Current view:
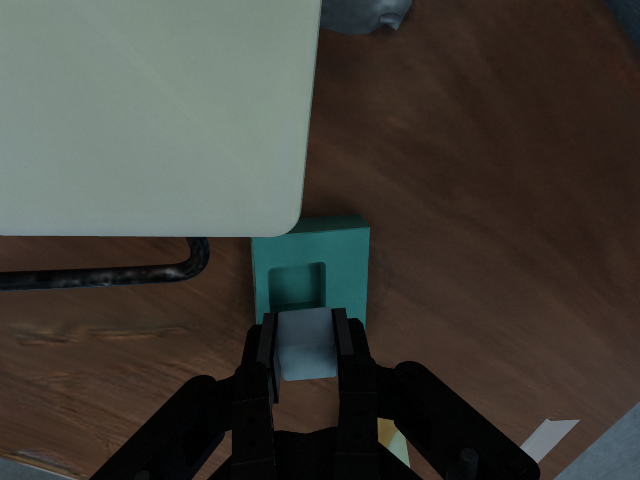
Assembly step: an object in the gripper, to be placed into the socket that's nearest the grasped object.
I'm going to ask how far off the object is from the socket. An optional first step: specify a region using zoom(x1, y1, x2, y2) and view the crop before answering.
zoom(220, 240, 390, 410)
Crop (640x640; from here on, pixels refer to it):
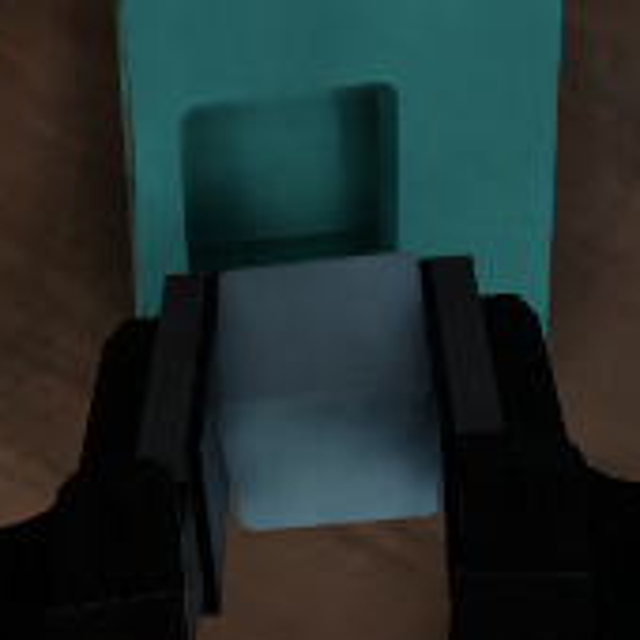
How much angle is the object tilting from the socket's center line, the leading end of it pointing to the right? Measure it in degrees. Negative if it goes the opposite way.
12
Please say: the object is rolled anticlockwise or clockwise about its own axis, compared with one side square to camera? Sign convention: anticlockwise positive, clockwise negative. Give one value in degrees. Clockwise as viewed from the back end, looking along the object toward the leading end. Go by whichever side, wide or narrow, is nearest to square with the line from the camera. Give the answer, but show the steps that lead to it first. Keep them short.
Across its leading end, its midline runs from (224, 329) to (422, 314)
Square to the camera, that would run from (223, 325) to (422, 318)
So it's rolled about 4° anticlockwise
Final answer: 4
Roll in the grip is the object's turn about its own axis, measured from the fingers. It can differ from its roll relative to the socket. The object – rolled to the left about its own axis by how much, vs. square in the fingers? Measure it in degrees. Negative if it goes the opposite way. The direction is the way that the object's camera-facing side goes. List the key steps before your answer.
Across its leading end, its midline runs from (224, 329) to (422, 314)
Square in the fingers, that would run from (224, 328) to (422, 315)
So it's rolled about 1° to the left
Final answer: 1
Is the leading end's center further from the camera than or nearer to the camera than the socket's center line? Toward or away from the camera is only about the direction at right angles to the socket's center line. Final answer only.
further
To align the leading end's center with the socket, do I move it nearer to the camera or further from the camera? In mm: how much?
nearer, 2.7 mm
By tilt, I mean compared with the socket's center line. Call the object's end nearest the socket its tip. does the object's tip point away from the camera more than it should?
no
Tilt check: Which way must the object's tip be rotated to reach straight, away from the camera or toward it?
The tip must be rotated 13° away from the camera.
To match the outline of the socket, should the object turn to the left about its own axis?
no
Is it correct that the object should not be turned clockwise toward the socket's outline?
No
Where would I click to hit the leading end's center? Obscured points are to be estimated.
(323, 321)
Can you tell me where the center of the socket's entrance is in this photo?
(292, 192)
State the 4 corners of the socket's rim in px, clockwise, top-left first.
(177, 102), (399, 81), (398, 275), (188, 299)
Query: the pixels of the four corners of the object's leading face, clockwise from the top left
(212, 260), (418, 244), (427, 379), (236, 394)
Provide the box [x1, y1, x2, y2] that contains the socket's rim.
[177, 81, 399, 299]
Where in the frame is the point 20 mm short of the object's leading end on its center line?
(327, 455)
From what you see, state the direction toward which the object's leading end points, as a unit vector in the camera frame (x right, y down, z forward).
[-0.05, -0.64, 0.76]
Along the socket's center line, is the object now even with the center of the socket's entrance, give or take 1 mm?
no
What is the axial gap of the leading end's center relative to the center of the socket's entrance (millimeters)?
26.9 mm
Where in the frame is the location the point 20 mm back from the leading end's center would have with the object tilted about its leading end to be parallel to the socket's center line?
(354, 420)
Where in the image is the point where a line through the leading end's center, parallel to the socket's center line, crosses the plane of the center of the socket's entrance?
(288, 211)
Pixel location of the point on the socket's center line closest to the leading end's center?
(327, 301)
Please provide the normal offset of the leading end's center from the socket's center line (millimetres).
3.0 mm
